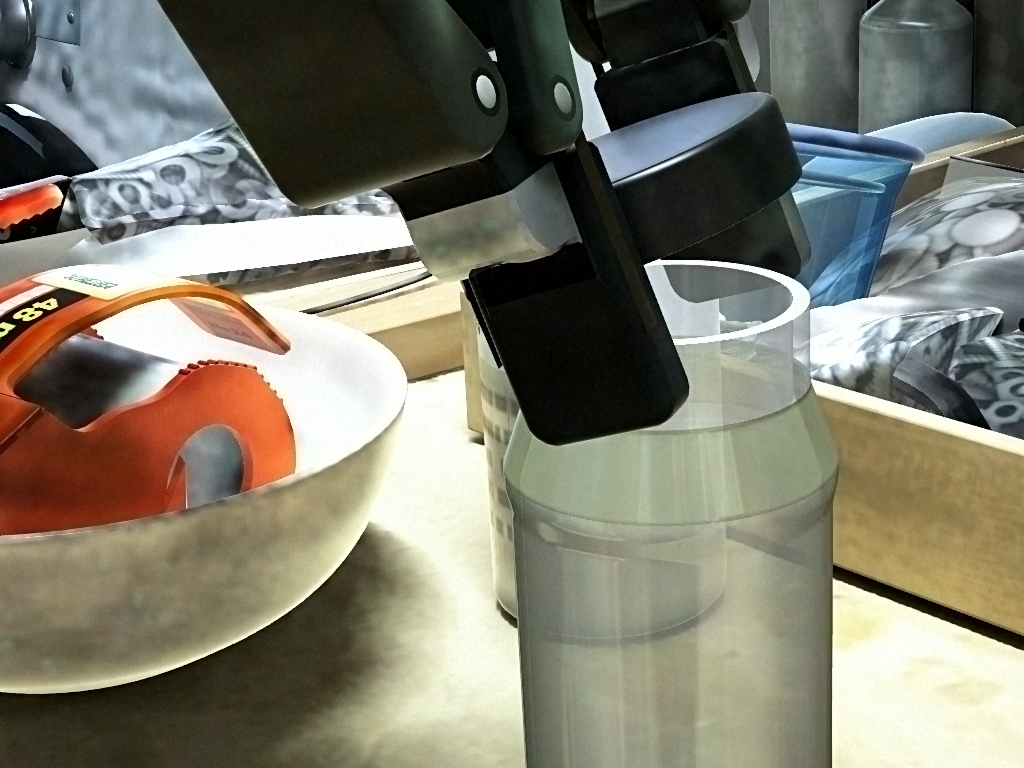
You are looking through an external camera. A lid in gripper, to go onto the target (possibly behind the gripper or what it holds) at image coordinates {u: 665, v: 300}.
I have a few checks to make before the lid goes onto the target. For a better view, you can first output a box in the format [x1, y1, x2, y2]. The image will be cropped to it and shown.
[340, 20, 960, 640]
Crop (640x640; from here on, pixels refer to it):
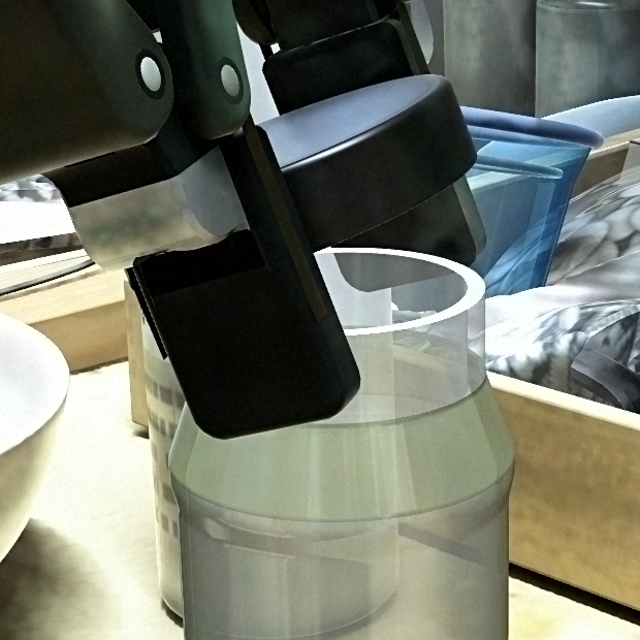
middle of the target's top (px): (335, 289)
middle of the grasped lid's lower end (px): (302, 220)
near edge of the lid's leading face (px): (297, 259)
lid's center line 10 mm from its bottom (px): (276, 151)
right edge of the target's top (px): (487, 284)
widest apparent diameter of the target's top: 296 px
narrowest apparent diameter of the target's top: 87 px
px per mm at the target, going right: 7.4
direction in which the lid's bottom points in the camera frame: [0.36, 0.91, 0.22]
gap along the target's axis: 9 mm
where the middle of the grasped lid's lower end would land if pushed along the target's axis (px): (304, 286)
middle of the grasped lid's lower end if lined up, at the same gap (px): (334, 222)

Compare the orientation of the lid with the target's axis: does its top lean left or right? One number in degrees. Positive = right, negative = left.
-19

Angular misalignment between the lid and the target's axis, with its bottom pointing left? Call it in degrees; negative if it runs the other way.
-19

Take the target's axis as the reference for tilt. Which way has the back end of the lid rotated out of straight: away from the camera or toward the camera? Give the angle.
Away from the camera, 5°
